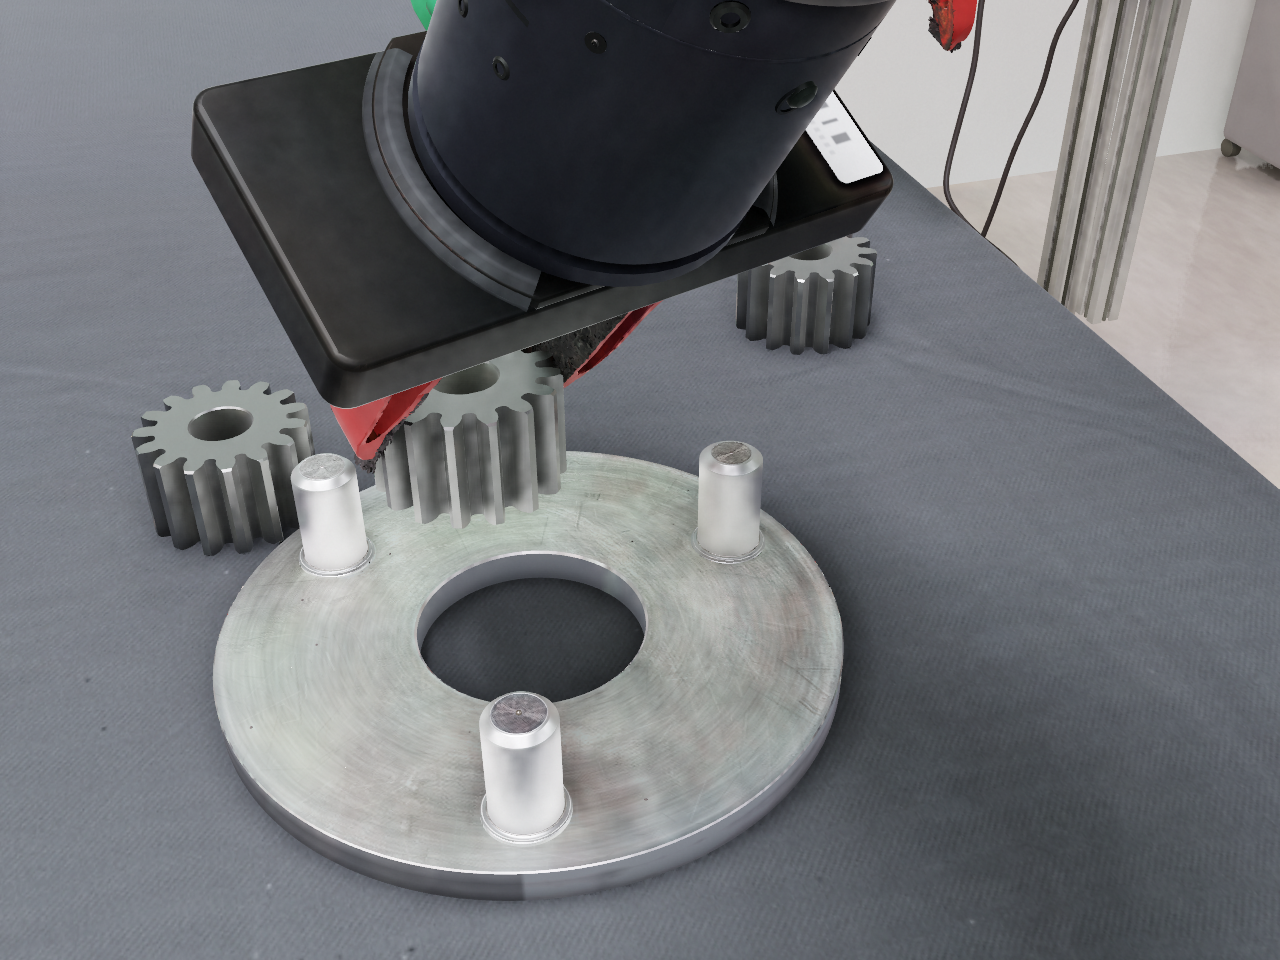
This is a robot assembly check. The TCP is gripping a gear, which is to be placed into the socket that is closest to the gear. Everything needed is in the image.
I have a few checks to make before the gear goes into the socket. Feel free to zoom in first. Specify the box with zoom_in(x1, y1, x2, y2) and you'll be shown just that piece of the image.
zoom_in(170, 250, 700, 780)
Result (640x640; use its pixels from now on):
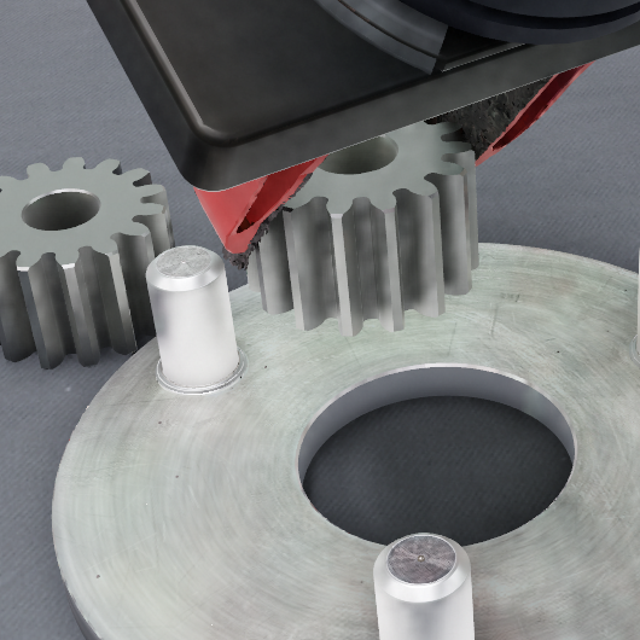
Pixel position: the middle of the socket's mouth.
(436,449)
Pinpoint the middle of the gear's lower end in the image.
(364,270)
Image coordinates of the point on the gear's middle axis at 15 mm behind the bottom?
(358,201)
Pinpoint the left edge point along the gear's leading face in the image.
(248,278)
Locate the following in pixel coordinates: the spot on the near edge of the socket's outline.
(446,547)
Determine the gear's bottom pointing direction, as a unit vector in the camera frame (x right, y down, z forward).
[0.00, 0.83, 0.56]
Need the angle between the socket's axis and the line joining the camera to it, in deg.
49
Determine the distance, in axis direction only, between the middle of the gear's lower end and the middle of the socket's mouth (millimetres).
26
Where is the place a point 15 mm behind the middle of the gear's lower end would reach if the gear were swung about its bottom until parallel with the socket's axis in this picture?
(358,201)
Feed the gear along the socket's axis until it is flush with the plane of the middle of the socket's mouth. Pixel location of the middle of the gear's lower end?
(374,379)
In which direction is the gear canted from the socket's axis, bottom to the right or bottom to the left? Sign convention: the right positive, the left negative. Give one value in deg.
0
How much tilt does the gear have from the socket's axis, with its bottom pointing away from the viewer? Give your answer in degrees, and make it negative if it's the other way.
-1
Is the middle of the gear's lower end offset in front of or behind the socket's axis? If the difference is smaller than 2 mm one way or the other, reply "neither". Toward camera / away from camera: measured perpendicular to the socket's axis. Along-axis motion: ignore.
behind
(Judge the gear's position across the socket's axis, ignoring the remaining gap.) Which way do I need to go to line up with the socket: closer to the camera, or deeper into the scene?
Closer to the camera.
